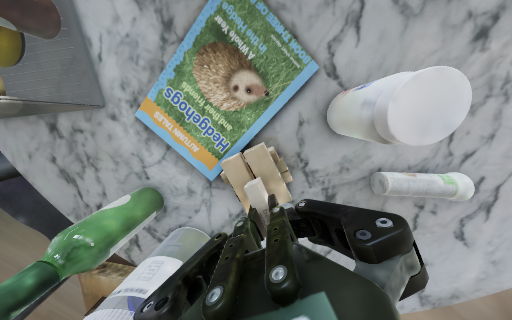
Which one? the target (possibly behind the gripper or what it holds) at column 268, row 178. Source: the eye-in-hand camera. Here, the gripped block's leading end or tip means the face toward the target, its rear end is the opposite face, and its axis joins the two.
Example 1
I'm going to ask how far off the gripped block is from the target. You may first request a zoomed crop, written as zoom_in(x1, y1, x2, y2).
zoom_in(160, 120, 340, 300)
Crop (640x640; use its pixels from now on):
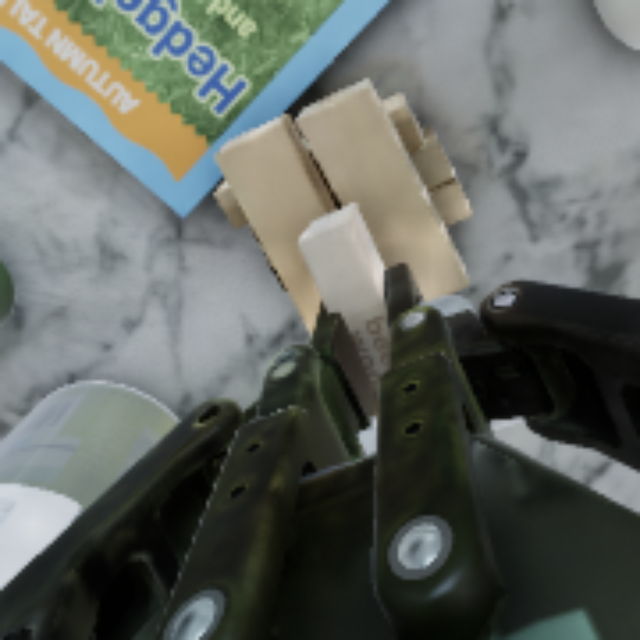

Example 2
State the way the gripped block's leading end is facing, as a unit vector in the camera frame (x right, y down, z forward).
[0.12, -0.05, 0.99]

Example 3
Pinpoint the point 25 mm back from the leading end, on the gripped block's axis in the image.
(378, 360)

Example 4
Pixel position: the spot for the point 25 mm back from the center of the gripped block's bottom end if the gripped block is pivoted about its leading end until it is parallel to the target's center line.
(383, 380)

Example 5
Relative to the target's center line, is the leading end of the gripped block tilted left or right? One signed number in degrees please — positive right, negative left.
3

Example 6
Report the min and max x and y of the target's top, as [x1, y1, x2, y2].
[292, 83, 471, 315]

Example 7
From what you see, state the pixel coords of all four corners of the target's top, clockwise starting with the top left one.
(292, 120), (367, 83), (471, 286), (401, 315)

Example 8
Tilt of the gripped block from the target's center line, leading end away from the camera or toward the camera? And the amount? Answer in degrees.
away, 13°

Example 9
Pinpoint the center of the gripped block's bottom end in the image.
(383, 323)

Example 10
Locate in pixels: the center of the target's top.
(385, 206)

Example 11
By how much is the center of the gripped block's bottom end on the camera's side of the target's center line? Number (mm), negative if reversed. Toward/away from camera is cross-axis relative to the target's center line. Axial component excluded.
-31

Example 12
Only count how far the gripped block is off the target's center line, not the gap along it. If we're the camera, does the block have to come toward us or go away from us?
toward us

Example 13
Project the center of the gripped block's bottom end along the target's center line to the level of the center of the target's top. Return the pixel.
(383, 293)
